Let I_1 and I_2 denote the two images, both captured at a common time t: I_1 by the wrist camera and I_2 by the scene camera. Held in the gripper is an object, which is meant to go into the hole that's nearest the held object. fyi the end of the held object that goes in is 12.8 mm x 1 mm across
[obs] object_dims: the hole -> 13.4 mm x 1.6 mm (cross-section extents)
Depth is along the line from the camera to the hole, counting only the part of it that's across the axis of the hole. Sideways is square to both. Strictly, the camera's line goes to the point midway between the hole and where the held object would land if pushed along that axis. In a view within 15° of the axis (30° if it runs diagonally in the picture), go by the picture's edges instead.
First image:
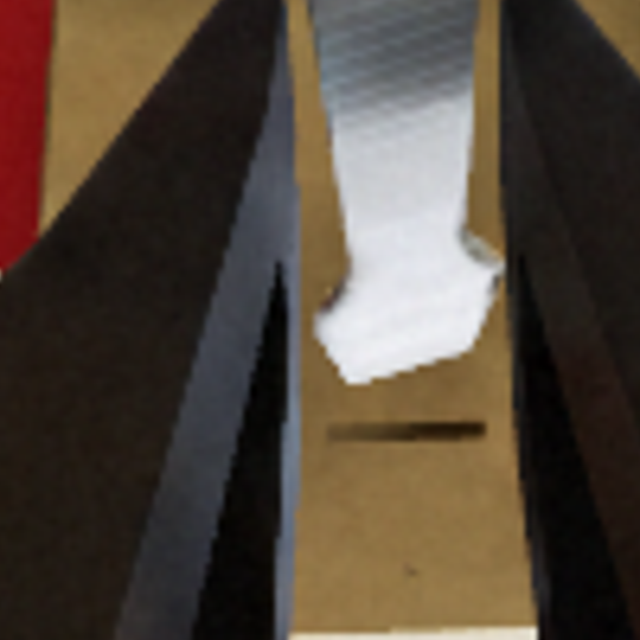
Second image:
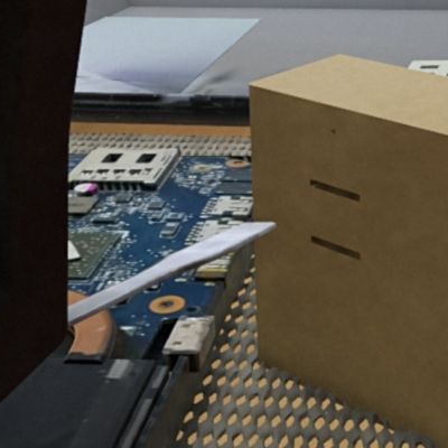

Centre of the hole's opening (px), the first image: [406, 432]
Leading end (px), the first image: [410, 364]
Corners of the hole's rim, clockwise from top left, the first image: [327, 425], [484, 420], [485, 438], [327, 442]
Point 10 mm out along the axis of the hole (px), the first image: [404, 400]
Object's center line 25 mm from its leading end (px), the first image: [404, 257]
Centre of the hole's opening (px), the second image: [334, 190]
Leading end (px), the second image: [263, 223]
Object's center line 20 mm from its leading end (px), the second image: [181, 262]
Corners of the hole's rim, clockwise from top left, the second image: [309, 178], [360, 194], [360, 202], [309, 186]
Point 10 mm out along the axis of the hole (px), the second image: [301, 206]
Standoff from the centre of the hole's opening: 19.8 mm
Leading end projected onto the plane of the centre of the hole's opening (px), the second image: [332, 190]
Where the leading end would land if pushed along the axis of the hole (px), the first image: [412, 430]
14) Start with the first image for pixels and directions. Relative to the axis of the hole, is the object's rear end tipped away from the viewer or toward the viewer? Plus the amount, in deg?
0°
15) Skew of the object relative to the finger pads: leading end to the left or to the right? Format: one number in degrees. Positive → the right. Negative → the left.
0
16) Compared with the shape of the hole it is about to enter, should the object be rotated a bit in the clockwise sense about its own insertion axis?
Yes
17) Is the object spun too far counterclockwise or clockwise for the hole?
Counterclockwise
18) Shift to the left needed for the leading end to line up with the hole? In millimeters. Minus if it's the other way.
0.6
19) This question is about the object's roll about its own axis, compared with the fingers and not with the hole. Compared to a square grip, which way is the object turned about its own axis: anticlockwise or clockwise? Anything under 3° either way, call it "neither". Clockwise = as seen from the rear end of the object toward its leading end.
Anticlockwise
